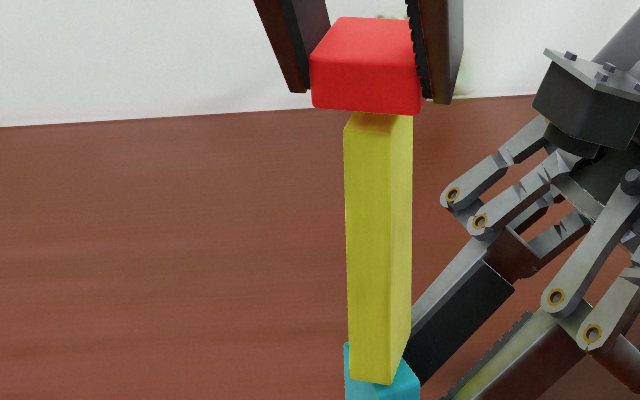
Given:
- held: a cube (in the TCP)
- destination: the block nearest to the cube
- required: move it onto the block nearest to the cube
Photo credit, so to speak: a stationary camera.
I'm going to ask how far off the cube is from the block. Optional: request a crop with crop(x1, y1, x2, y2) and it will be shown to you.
crop(260, 0, 480, 220)
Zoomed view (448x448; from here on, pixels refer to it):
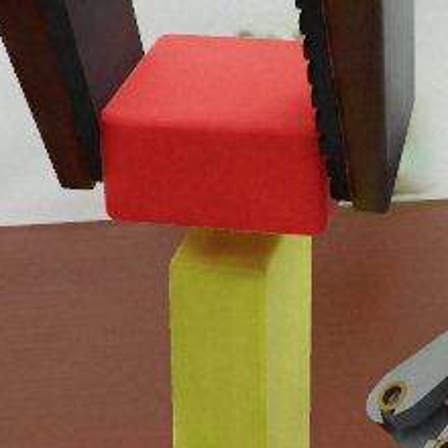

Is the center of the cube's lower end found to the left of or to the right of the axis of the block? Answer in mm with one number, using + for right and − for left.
0

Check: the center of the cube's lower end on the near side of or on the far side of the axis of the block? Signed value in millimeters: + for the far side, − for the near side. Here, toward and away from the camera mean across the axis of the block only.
-3

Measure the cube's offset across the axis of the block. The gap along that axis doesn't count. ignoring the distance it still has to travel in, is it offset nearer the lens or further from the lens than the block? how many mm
nearer the lens, 3 mm

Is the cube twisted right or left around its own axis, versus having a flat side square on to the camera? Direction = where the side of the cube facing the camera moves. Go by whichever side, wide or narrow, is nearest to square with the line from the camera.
Left

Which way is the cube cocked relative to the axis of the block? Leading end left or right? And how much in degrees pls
Right, 1 degree

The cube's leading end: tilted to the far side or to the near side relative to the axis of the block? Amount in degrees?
Near side, 1 degree

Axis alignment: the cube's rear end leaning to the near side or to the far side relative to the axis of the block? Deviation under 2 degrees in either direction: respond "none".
none

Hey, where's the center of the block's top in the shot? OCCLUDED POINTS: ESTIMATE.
(242, 219)

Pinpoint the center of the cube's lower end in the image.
(240, 183)

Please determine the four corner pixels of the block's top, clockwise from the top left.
(221, 170), (313, 179), (265, 272), (166, 261)

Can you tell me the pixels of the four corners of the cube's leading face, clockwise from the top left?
(164, 131), (372, 145), (324, 240), (101, 223)

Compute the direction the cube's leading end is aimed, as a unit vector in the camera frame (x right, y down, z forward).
[0.06, 0.86, 0.51]

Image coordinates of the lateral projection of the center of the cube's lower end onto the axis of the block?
(241, 174)

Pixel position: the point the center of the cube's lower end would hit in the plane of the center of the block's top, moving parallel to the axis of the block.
(241, 228)

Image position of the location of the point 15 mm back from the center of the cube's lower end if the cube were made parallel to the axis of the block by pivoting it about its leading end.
(238, 79)
